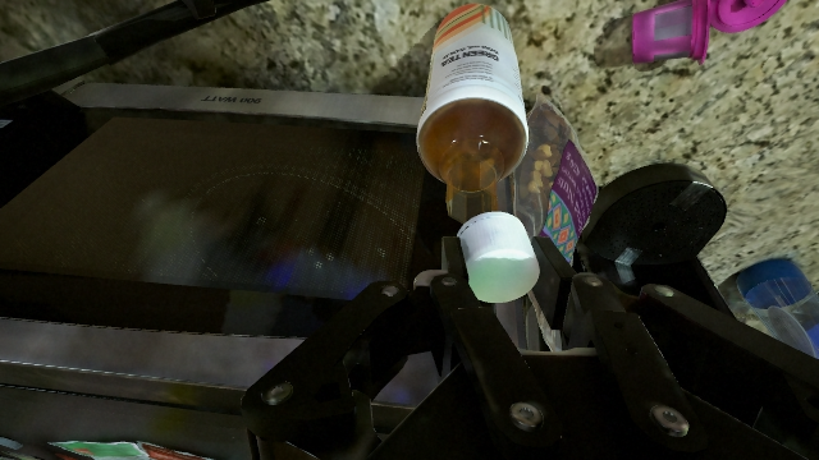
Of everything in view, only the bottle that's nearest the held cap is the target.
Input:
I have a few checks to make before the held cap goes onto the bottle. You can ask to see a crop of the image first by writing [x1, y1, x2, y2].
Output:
[410, 150, 580, 320]
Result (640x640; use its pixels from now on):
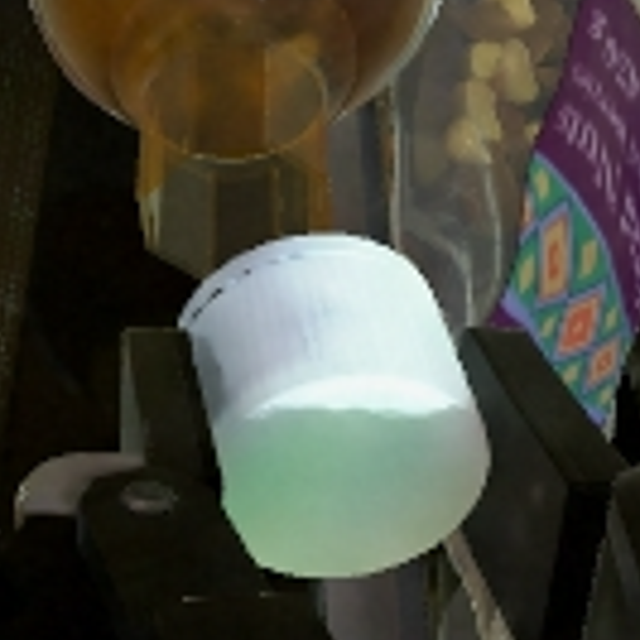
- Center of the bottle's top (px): [235, 215]
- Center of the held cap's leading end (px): [304, 338]
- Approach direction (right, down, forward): [0.11, -0.71, 0.70]
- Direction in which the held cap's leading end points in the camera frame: [0.03, -0.64, 0.77]
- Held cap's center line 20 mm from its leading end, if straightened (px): [310, 473]
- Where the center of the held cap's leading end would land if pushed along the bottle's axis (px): [298, 211]
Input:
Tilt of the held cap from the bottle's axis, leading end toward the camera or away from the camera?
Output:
Away
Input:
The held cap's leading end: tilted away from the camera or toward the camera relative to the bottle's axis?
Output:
Away
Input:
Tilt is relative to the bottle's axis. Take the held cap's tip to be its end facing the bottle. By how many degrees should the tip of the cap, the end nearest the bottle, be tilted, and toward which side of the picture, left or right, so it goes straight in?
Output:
5° to the right
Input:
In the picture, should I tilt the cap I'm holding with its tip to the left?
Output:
No
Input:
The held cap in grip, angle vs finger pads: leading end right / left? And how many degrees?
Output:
0 degrees
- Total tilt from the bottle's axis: 8 degrees
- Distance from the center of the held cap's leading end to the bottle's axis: 7.8 mm
